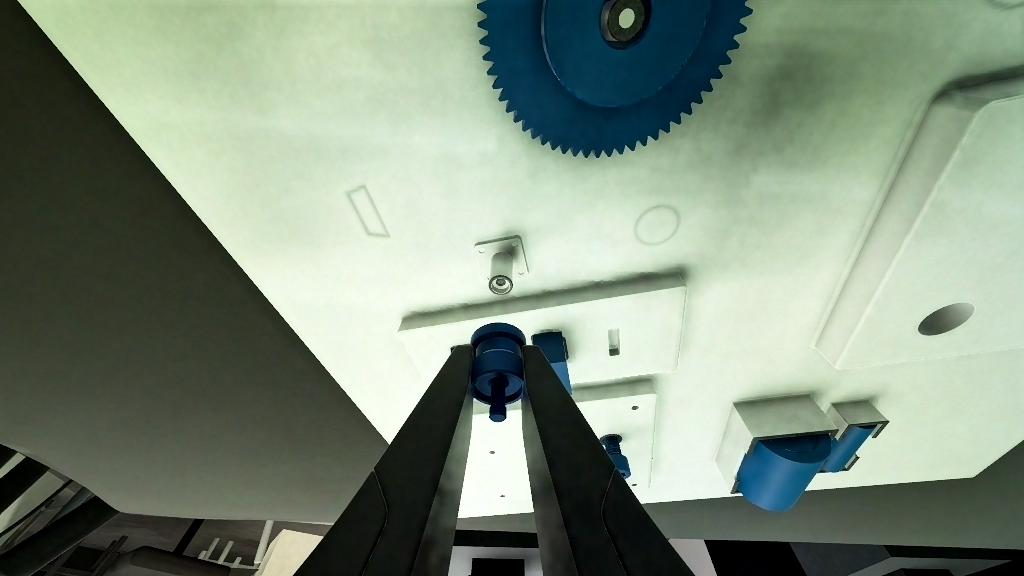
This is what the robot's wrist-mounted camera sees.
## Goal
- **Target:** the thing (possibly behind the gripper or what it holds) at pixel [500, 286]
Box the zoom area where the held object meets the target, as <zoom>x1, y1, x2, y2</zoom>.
<zoom>390, 160, 680, 450</zoom>
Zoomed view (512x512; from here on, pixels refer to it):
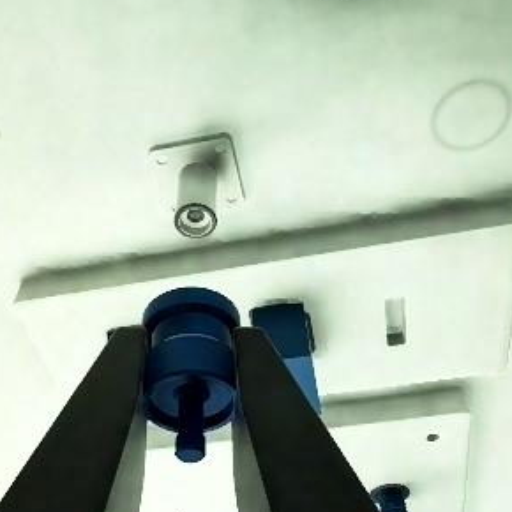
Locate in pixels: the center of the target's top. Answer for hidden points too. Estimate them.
[195, 222]
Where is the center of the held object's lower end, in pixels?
[191, 319]
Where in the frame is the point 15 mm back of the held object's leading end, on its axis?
[190, 404]
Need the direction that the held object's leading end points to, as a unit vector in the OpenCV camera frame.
[-0.02, -0.61, 0.79]
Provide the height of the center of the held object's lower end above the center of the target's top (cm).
2.90
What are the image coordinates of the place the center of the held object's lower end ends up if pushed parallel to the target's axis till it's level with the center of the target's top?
[197, 208]
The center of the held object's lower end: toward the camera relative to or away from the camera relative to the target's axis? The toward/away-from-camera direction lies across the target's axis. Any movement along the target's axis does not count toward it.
toward
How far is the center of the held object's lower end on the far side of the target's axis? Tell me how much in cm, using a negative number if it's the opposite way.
-0.34
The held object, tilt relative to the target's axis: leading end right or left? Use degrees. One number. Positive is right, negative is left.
-1
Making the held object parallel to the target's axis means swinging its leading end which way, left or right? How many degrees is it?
1° right
